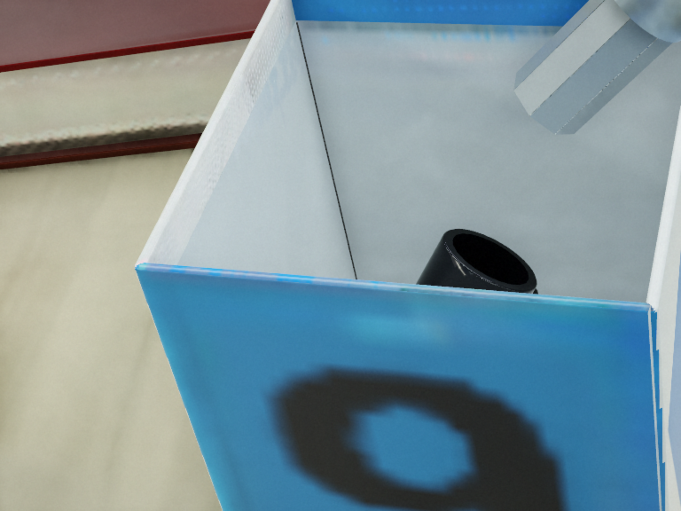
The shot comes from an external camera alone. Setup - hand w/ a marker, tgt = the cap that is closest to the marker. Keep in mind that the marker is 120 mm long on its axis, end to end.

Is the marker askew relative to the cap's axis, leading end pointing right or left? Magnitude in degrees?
Left, 15°

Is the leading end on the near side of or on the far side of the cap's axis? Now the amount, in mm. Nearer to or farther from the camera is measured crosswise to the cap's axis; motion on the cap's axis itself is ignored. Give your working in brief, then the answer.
Leading end at (545, 103), cap at (490, 258)
Gap along the axis ≈ 36.0 mm
Pushed straight in, it lands at (460, 251)
Its miss has a component of 8.2 px to the near side
Scale that way ≈ 1.86 px/mm
Offset = 8.2 / 1.86 = 4.4 mm
So: Near side, 4.4 mm

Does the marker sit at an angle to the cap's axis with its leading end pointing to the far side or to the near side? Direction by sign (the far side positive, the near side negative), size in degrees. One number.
12
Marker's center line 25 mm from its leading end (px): (632, 19)
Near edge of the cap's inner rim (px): (482, 273)
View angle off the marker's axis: 63°
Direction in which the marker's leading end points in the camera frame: [-0.57, 0.56, 0.60]
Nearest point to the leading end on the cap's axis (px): (575, 113)
